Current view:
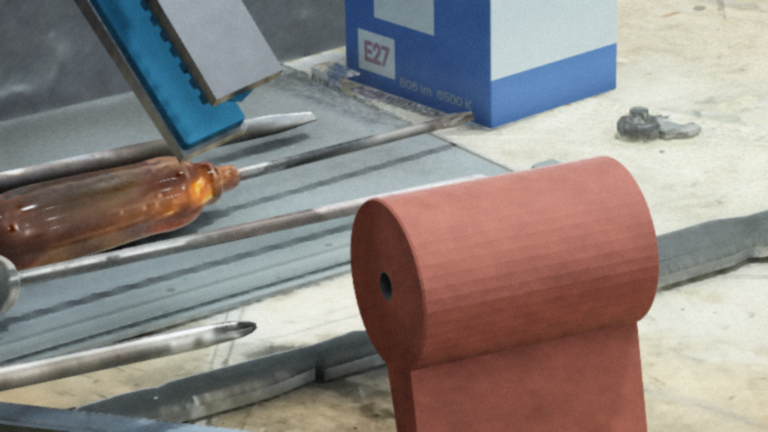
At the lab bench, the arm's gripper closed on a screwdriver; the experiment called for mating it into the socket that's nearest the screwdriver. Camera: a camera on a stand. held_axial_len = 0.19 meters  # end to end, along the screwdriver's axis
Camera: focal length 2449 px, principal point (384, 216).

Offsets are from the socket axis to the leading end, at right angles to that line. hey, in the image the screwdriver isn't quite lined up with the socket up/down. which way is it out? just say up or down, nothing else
down
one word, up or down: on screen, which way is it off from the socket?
down
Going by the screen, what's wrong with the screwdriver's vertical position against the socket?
It's low
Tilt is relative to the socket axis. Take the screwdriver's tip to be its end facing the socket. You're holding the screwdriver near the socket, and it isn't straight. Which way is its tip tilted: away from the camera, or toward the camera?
away
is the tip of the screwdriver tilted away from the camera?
yes
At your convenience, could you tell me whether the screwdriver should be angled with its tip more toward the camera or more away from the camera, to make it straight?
Toward
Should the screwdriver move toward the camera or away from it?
away
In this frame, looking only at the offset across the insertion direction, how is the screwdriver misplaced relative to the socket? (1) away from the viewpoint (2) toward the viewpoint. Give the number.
2
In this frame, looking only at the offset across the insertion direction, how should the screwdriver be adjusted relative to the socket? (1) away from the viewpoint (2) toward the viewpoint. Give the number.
1
